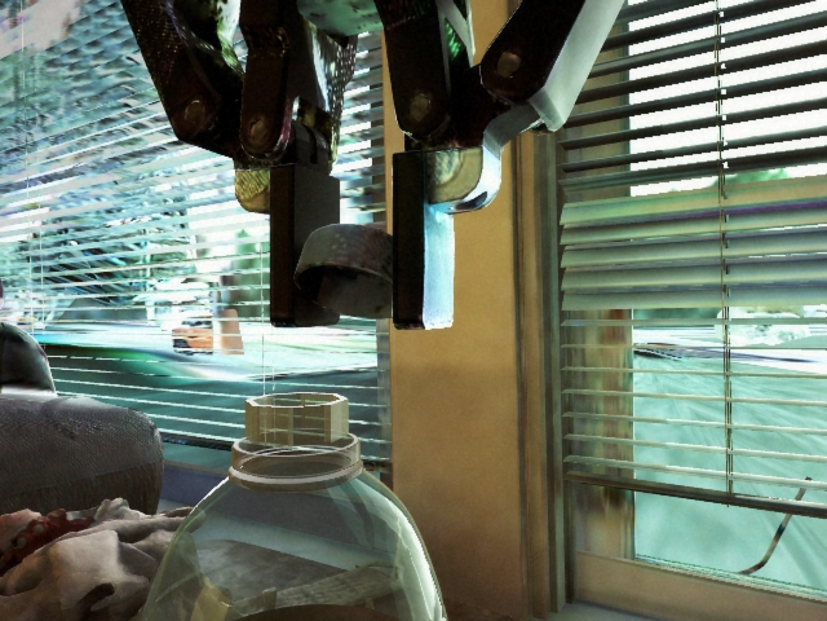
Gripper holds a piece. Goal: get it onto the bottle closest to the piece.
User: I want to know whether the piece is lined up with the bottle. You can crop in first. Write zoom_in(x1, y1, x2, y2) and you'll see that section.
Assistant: zoom_in(110, 140, 470, 500)
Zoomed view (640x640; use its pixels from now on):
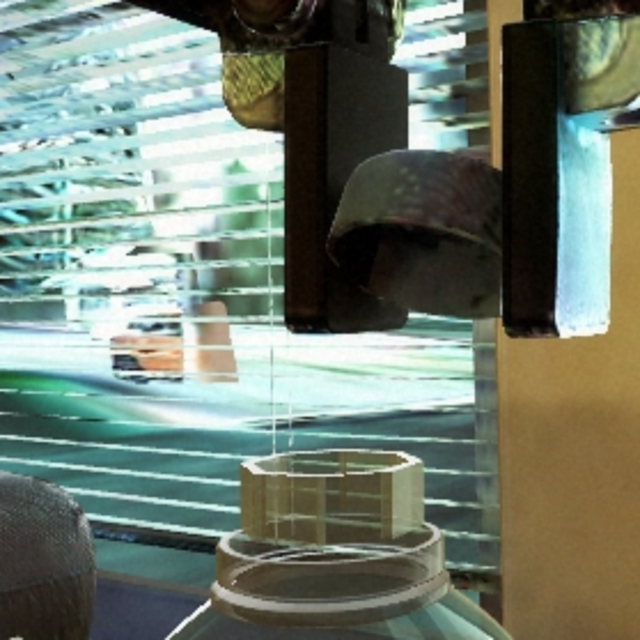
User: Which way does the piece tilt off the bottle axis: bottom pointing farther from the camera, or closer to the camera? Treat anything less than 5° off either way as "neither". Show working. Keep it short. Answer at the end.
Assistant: If it were straight, the piece would be seen about 91° from end-on
It's seen about 115° from end-on
Its top leans 115 - 91 = 24° farther from the camera, so its bottom points closer to the camera
So: Closer
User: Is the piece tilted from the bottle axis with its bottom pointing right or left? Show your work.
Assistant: Bottom at (430, 273)
10 mm back along its center line: (446, 206)
If it were straight, that would be at (429, 194)
The difference has a component of 18.6 px right
At about 7.78 px/mm, that's 18.6 / 7.78 = 2.4 mm
Its top leans asin(2.4 / 10) = 14° that way, so its bottom points left
So: Left
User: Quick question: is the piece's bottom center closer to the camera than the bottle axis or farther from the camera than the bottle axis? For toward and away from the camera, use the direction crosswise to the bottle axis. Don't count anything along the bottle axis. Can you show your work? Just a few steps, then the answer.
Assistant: Bottom at (430, 273), bottle at (332, 461)
Gap along the axis ≈ 22.5 mm
Pushed straight on, it lands at (431, 451)
Its miss has a component of 7.2 px farther from the camera
Scale that way ≈ 1.21 px/mm
Offset = 7.2 / 1.21 = 6.0 mm
So: Farther
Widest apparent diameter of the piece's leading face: 213 px
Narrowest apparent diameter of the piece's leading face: 90 px
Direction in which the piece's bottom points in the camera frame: [-0.17, 0.89, -0.42]
